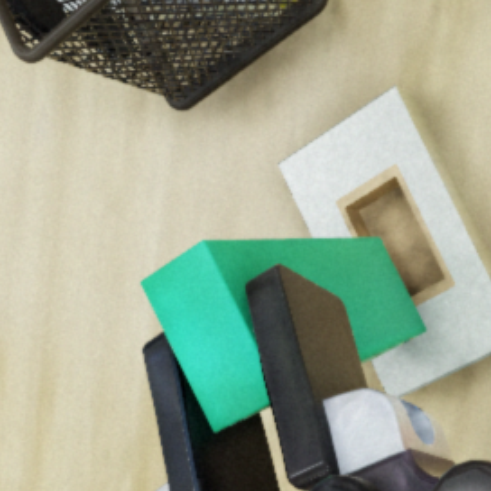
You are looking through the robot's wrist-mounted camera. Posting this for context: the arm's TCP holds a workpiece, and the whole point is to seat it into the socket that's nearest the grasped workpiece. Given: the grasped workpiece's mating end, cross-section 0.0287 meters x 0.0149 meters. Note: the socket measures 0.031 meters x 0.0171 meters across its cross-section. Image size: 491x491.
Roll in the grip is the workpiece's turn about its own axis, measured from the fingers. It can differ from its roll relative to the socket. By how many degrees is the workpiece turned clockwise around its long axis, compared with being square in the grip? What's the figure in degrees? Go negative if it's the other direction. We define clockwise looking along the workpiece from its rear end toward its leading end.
+0.4

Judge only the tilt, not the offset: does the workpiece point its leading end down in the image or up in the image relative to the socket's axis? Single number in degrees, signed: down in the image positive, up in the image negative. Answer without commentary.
-2.6

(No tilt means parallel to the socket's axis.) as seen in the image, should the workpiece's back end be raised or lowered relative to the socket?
it should be raised.

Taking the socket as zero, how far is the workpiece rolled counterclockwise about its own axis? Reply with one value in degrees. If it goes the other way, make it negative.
+0.3

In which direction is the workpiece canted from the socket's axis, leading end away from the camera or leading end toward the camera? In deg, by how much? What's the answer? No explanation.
1.7° away

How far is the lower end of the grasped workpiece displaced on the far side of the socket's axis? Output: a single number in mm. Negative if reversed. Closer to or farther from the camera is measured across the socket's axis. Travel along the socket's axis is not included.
+2.1

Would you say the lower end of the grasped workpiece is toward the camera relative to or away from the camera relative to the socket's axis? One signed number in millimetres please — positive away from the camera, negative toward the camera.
+2.1
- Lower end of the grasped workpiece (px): [380, 296]
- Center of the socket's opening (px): [393, 242]
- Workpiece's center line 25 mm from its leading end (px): [348, 303]
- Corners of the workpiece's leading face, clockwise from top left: [335, 262], [379, 235], [428, 331], [381, 354]
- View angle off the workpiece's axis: 19.0°
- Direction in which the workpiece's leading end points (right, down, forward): [0.37, -0.15, 0.92]
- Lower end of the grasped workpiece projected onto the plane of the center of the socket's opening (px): [385, 295]
